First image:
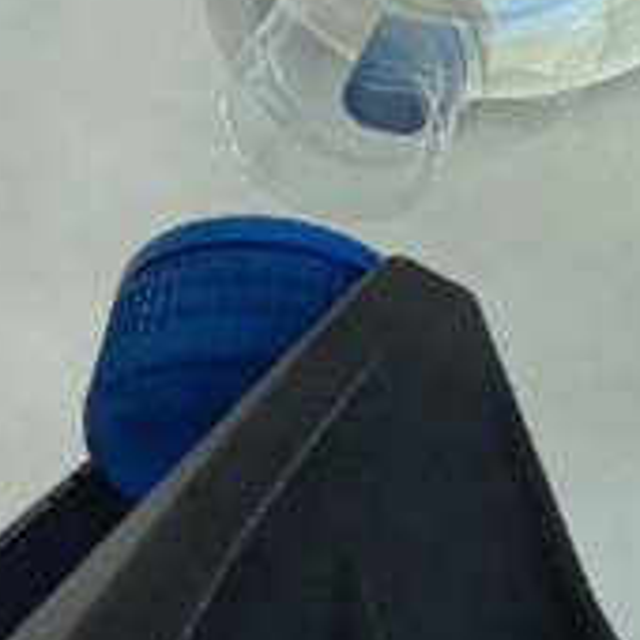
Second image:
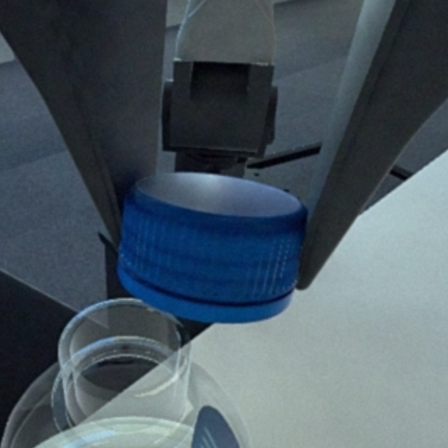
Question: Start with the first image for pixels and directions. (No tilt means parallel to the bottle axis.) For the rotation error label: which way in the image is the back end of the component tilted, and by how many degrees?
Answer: Right, 15°
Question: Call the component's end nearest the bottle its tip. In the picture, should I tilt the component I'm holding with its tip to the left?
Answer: No
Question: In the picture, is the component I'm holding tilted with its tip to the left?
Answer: Yes
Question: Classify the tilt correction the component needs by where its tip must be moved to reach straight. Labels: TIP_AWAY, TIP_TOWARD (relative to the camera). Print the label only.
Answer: TIP_AWAY
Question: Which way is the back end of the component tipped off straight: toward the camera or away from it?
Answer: The back end is tipped away from the camera.
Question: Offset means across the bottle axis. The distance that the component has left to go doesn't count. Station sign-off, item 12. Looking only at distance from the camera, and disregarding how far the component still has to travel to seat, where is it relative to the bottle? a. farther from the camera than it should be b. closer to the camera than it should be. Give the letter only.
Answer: a
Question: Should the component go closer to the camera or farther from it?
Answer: Closer
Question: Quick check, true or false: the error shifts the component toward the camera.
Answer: False
